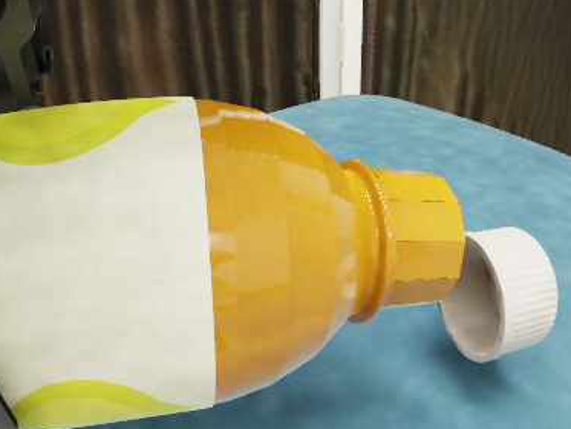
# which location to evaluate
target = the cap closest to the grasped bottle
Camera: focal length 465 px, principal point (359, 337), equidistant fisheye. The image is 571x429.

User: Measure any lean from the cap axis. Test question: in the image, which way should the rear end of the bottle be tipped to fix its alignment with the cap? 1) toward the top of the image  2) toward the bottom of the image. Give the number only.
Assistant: 2
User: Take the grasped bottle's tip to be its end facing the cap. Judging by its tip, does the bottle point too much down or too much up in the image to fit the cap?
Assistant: down
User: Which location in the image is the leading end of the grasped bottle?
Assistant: (423, 238)
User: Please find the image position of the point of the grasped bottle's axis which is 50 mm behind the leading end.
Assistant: (233, 247)
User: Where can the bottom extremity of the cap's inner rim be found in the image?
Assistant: (476, 356)
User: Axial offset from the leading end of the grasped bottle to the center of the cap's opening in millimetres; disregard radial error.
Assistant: 17.9 mm
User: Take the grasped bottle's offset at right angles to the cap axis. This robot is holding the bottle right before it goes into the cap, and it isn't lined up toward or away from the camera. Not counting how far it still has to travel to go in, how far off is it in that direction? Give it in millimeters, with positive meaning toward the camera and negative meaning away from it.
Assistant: +15.7 mm
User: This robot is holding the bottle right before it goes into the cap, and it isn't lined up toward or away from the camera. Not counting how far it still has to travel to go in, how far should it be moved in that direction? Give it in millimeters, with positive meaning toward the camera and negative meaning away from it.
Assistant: -15.7 mm
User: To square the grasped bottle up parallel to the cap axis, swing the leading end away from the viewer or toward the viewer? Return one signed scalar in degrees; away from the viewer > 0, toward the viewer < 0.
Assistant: -7.8
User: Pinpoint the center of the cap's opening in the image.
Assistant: (465, 298)
